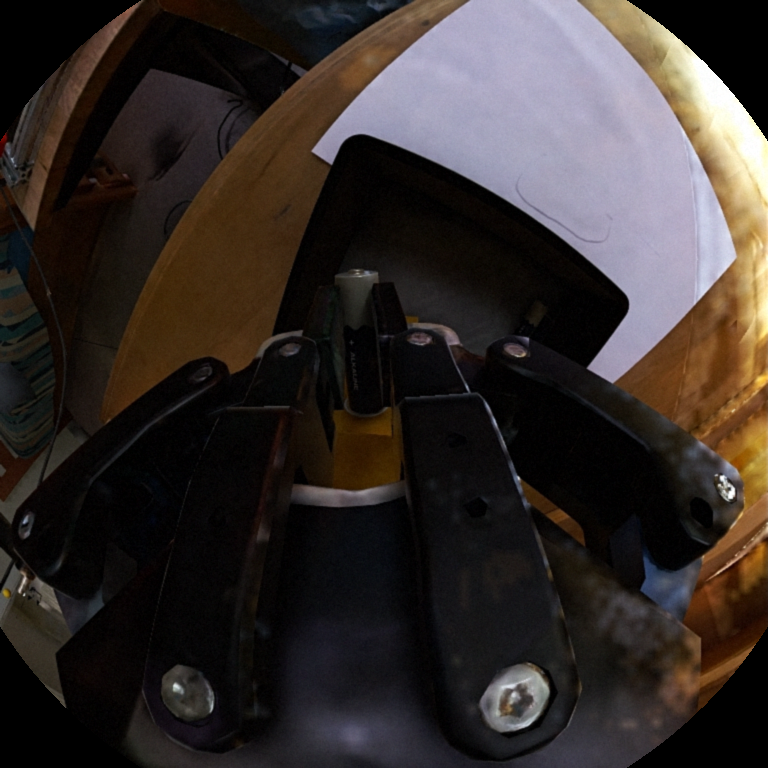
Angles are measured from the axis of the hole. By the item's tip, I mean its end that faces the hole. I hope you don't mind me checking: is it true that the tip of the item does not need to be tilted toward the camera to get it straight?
Yes

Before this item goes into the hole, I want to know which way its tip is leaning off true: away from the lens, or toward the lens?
Toward the lens

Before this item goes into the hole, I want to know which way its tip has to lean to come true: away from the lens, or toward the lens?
Away from the lens

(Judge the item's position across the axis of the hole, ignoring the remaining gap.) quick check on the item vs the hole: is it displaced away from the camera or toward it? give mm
toward the camera, 5 mm

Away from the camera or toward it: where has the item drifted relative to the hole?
Toward it

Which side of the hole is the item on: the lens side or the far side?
the lens side
